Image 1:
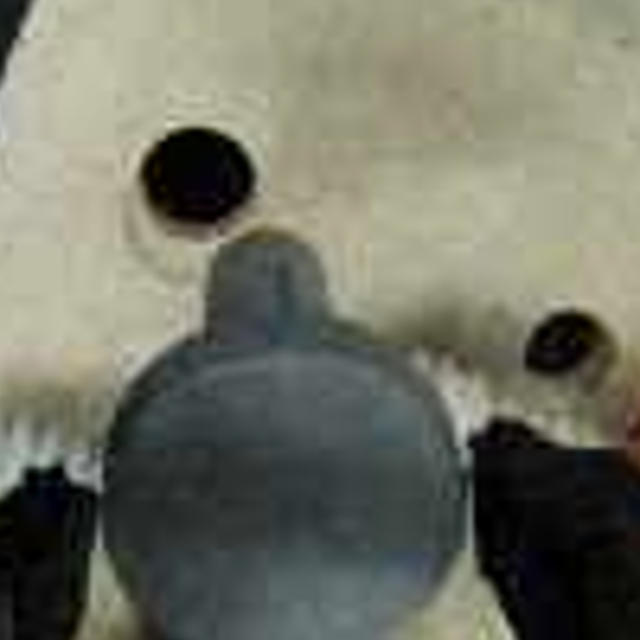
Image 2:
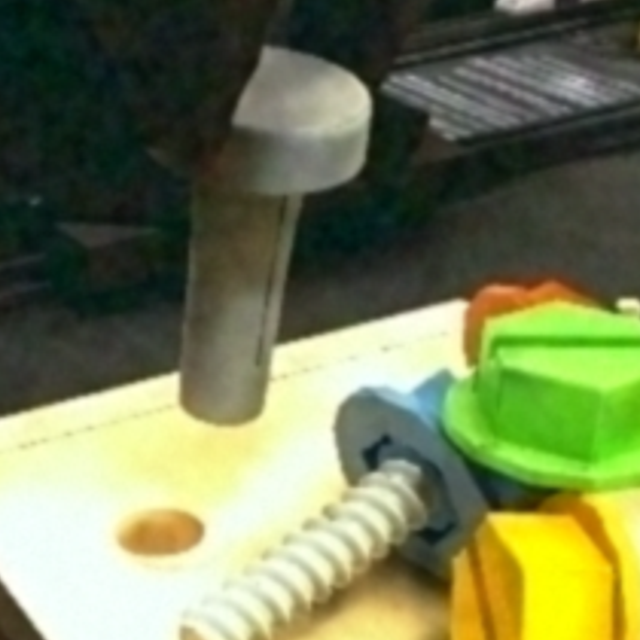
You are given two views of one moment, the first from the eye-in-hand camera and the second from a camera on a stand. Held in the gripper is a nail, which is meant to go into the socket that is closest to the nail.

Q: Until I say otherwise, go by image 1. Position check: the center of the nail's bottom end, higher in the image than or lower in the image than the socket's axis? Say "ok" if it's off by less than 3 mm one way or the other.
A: lower
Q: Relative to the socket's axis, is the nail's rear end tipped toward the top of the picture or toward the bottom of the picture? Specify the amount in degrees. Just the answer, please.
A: down, 9°
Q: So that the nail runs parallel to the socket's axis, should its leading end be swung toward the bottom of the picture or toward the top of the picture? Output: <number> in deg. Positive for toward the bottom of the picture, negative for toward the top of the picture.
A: +9
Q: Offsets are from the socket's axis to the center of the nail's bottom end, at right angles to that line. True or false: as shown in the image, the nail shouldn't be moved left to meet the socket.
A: False
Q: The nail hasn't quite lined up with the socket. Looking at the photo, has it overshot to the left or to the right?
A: It has overshot to the right.
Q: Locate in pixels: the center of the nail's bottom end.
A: (265, 281)
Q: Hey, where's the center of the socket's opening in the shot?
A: (196, 185)
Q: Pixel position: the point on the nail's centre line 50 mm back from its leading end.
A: (283, 498)
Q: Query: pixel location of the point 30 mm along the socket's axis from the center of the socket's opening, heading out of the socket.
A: (191, 233)
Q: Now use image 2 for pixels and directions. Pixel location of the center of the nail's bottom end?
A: (220, 402)
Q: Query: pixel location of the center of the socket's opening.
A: (159, 531)
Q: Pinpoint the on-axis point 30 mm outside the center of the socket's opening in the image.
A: (150, 371)
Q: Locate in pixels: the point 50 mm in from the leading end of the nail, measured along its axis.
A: (256, 115)
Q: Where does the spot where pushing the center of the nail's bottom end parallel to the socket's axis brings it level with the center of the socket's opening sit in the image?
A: (224, 524)
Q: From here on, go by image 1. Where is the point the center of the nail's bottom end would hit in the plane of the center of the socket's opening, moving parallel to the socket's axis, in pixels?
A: (261, 240)
